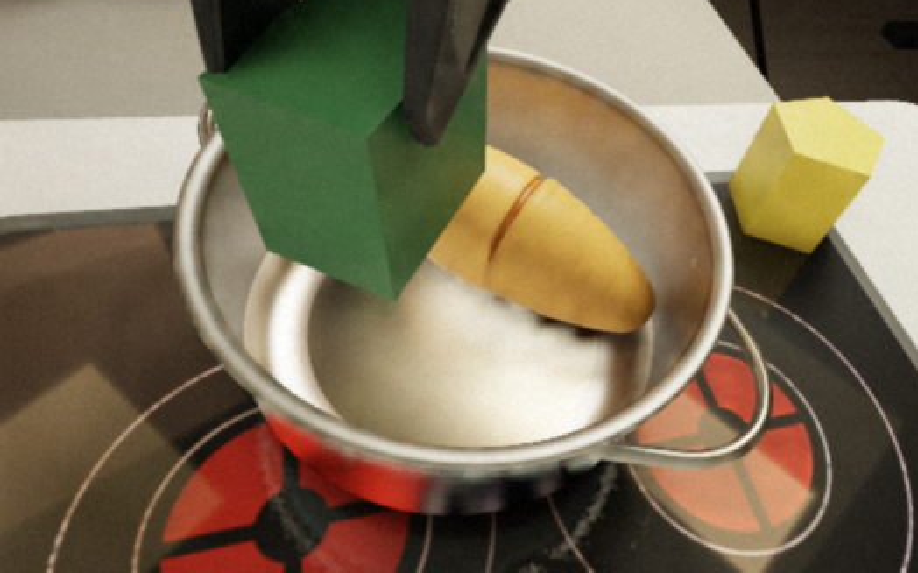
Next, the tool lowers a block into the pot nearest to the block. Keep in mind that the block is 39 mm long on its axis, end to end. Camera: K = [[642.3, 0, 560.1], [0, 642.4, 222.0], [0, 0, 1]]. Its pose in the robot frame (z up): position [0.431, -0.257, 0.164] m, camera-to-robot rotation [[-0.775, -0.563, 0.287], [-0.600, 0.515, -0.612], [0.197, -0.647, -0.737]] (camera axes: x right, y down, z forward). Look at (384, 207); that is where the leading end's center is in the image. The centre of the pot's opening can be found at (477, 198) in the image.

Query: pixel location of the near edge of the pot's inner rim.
(473, 450)

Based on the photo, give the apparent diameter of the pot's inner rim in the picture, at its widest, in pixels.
534 px

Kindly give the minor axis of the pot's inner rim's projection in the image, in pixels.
399 px

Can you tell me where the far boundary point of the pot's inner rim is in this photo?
(480, 49)

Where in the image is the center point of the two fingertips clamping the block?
(334, 115)

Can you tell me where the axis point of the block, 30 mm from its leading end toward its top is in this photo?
(364, 84)

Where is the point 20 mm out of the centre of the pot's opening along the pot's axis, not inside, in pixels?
(487, 132)

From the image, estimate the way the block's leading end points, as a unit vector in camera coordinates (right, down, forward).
[-0.10, 0.65, 0.76]

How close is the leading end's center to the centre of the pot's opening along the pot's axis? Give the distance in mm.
9.3 mm

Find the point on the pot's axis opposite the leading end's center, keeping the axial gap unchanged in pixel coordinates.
(482, 169)

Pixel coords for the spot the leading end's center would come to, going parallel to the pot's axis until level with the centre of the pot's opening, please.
(384, 236)

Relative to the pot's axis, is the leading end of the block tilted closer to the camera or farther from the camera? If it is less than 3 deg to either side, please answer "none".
none

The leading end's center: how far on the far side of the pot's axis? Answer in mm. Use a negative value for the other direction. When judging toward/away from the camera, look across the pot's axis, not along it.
-13.1

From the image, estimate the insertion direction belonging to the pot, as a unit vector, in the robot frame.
[0.00, 0.00, -1.00]

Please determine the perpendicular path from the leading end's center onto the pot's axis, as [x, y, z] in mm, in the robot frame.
[-5.6, -22.6, 0.0]

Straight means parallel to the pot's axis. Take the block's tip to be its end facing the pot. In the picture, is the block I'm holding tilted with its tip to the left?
No

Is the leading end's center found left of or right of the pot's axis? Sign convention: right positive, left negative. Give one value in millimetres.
-19.2

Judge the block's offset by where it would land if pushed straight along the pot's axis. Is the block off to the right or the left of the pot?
It's off to the left.

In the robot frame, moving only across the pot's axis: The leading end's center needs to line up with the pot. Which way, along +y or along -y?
-y
